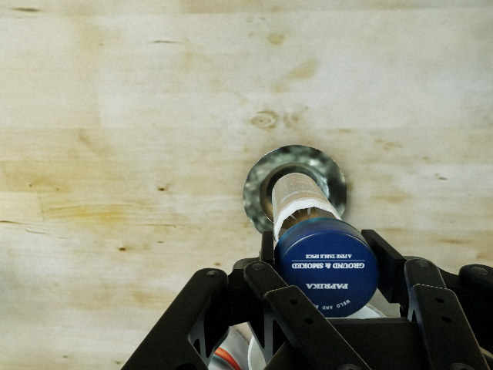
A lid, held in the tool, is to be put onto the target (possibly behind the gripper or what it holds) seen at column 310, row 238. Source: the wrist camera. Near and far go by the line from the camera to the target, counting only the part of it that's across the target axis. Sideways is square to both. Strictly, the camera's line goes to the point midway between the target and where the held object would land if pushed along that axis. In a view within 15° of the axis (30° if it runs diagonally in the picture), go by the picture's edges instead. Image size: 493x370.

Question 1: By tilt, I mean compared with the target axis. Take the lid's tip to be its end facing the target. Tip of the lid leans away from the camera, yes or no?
No
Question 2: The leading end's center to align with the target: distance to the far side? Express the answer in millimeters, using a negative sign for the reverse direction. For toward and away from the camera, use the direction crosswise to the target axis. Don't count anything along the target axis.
0.4
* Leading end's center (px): [320, 261]
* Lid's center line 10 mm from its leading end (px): [324, 271]
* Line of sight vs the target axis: 26°
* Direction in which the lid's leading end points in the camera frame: [0.05, -0.27, 0.96]
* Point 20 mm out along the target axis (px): [316, 252]
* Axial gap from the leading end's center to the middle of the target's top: 31.1 mm
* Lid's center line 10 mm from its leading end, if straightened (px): [324, 271]
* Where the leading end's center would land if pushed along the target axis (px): [311, 237]
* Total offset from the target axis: 0.5 mm
